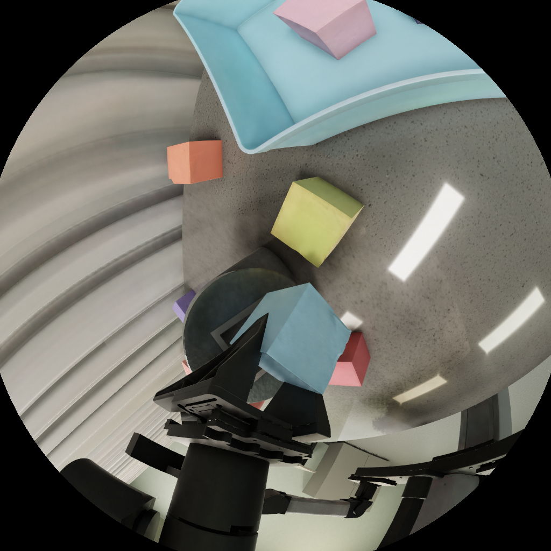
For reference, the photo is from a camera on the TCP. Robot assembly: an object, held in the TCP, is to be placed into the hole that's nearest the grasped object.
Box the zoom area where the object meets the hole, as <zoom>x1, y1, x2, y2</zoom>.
<zoom>190, 260, 340, 410</zoom>
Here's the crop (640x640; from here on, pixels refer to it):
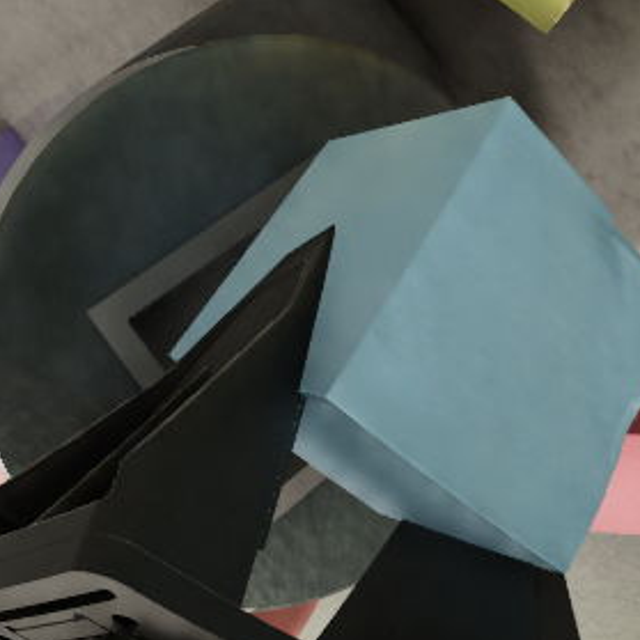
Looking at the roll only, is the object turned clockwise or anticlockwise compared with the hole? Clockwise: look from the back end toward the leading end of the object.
anticlockwise
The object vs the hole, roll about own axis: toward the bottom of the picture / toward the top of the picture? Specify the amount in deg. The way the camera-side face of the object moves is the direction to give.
14° down
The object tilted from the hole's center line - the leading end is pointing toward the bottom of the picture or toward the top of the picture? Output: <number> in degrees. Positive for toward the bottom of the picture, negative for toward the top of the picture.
10
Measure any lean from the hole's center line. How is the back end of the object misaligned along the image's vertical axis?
Tilted up
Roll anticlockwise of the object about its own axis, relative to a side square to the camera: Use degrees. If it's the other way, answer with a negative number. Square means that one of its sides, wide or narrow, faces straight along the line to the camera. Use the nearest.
-31
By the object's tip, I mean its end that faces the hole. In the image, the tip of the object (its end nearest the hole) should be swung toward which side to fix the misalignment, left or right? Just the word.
right
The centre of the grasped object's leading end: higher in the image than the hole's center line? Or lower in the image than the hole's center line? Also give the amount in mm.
13.0 mm higher
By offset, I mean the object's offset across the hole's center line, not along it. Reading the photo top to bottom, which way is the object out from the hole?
Toward the top
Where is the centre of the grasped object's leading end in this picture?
(351, 331)
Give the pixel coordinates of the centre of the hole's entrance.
(290, 347)
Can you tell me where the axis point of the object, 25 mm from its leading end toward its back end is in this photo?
(419, 338)
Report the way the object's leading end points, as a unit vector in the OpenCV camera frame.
[-0.56, 0.20, 0.80]
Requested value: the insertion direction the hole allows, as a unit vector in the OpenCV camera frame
[-0.46, 0.04, 0.89]
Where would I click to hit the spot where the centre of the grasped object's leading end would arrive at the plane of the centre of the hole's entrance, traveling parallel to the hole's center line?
(290, 299)
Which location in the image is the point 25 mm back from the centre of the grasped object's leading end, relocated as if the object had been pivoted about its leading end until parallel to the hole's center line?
(407, 360)
